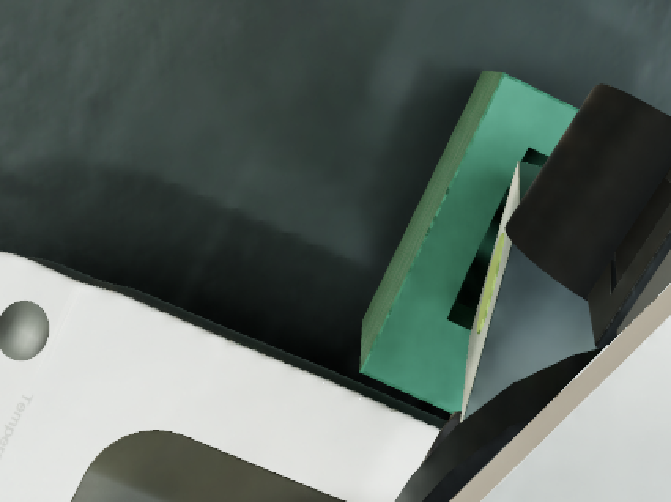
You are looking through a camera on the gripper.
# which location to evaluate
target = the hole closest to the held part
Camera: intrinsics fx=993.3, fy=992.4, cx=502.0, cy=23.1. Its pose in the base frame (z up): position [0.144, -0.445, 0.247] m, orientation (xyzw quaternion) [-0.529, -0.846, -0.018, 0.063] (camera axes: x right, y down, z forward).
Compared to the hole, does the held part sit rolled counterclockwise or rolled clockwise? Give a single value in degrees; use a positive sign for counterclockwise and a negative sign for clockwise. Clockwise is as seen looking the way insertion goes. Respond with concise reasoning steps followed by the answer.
Across its leading end, its midline runs from (493, 248) to (598, 276)
Matched to the hole, that would run from (497, 238) to (594, 285)
So it's rolled about 11° counterclockwise
Final answer: 11
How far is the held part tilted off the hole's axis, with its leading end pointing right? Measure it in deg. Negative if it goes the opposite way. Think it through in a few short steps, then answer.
Leading end at (546, 262)
30 mm back along its center line: (551, 323)
If it were straight, that would be at (576, 298)
The difference has a component of 23.9 px left
At about 5.86 px/mm, that's 23.9 / 5.86 = 4.1 mm
Its tail end leans asin(4.1 / 30) = 8° that way, so its leading end points right
Final answer: 8
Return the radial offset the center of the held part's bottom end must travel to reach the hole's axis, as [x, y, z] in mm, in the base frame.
[0.6, 0.0, 0.0]
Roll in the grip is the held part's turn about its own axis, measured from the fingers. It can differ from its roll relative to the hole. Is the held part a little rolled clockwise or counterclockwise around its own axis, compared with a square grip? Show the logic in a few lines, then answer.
Across its leading end, its midline runs from (493, 248) to (598, 276)
Square in the fingers, that would run from (499, 235) to (592, 289)
So it's rolled about 16° counterclockwise
Final answer: counterclockwise
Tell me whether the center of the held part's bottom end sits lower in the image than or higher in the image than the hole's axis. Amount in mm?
higher, 0.5 mm
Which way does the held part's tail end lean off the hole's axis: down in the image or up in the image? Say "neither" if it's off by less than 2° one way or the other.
down
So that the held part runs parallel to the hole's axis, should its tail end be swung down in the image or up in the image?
up
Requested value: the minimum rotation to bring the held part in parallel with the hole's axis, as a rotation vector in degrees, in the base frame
[-3, -11, 0]
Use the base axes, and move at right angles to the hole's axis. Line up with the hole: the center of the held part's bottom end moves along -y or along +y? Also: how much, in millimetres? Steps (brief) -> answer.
Move right ≈ -0.3 mm, along [-0.44, 0.90, 0.00]
Move down in the image ≈ 0.5 mm, along [0.90, 0.44, 0.00]
y: -0.3 × 0.9 + 0.5 × 0.44 = -0.1 mm
Final answer: -y, 0.1 mm
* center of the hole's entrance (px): (536, 255)
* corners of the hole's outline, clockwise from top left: (527, 146), (626, 193), (546, 365), (445, 318)
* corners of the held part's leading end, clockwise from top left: (518, 158), (623, 186), (572, 363), (469, 336)
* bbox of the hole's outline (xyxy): [445, 146, 626, 365]
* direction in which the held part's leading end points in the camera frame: [0.01, -0.11, 0.99]
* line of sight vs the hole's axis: 14°
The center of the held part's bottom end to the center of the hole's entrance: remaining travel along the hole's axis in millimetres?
Unclear from nearly end-on: about 0 to 13 mm. A look from the side would help.
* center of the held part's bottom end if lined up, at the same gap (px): (544, 264)
